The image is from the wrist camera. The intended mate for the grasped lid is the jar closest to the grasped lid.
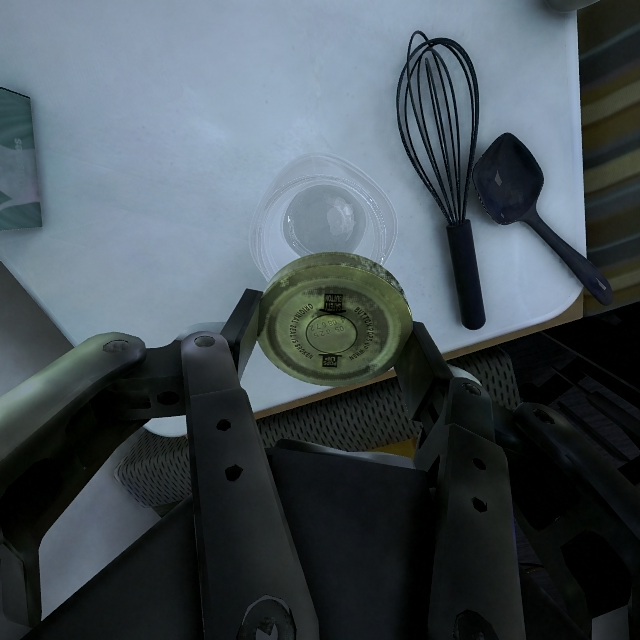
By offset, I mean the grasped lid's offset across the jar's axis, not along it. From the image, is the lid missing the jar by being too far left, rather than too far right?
No
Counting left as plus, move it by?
5.9 mm
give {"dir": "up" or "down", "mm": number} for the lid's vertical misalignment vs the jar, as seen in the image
{"dir": "down", "mm": 29.5}
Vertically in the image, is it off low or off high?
Low
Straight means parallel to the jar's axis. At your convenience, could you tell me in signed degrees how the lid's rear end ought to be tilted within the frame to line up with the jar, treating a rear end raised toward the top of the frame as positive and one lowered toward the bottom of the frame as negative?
+14°
